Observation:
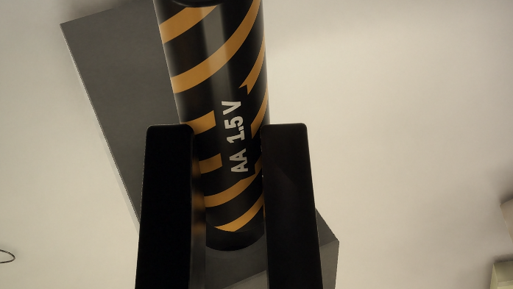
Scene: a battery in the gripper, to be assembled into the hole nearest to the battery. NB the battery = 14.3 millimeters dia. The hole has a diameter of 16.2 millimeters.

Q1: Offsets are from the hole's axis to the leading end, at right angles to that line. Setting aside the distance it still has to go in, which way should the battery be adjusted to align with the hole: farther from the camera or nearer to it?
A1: Farther
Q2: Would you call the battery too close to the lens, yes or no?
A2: Yes
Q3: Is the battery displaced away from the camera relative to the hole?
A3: No
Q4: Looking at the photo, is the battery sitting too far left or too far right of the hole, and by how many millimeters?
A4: Too far right, 2 mm
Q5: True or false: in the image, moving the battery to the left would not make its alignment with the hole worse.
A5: True
